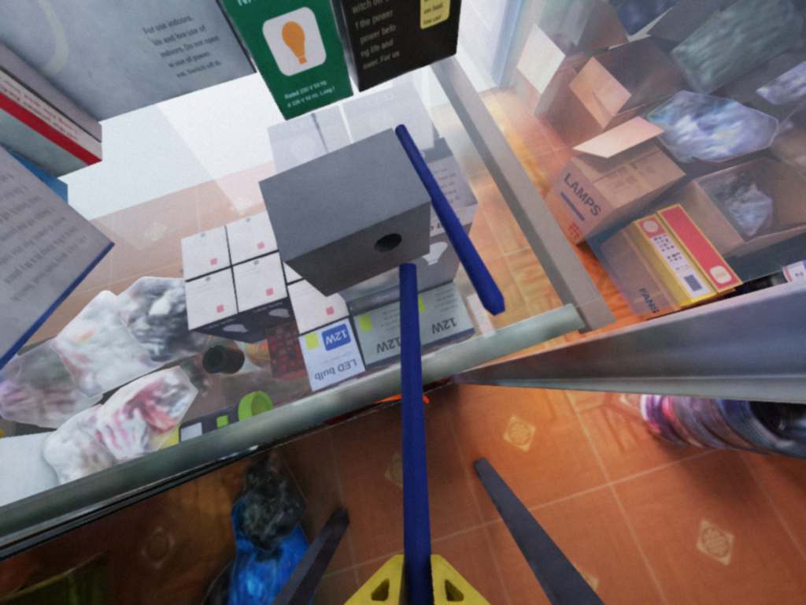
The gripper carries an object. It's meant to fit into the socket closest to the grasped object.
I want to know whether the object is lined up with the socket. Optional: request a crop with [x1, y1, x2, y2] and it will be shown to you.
[330, 210, 460, 340]
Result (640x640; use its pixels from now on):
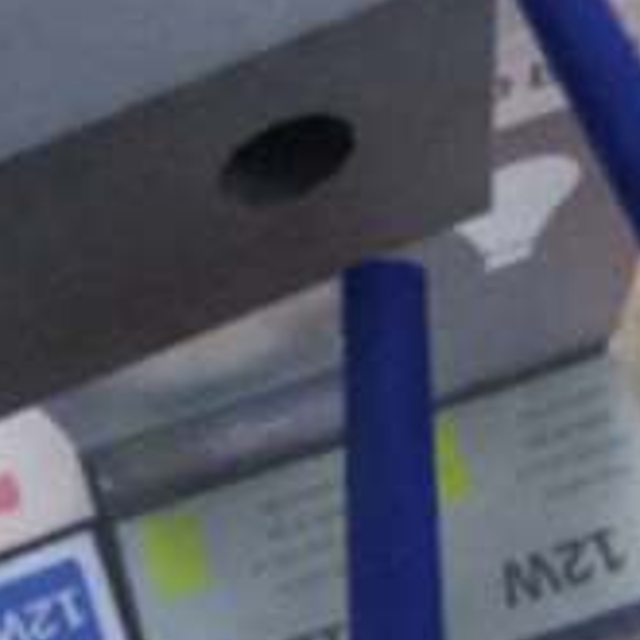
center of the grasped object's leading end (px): (384, 274)
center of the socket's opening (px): (287, 162)
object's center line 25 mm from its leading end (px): (394, 544)
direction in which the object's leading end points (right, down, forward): [-0.03, -0.98, 0.21]
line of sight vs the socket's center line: 60.1 degrees
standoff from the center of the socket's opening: 13.3 mm
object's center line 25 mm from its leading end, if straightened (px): (498, 516)
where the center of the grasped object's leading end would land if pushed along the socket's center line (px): (329, 157)

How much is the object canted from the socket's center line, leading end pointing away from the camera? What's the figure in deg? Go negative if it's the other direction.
-2.3

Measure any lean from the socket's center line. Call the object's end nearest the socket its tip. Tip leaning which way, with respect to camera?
Toward the camera.

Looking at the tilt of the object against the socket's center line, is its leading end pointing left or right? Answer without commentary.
right

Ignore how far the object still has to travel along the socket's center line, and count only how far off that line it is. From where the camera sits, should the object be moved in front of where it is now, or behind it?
in front

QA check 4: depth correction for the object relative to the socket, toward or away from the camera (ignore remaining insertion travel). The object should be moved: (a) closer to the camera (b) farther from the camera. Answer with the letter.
a

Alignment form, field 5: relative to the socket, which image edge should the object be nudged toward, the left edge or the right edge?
Left edge

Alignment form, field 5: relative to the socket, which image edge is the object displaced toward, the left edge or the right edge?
Right edge
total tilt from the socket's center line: 22.0 degrees
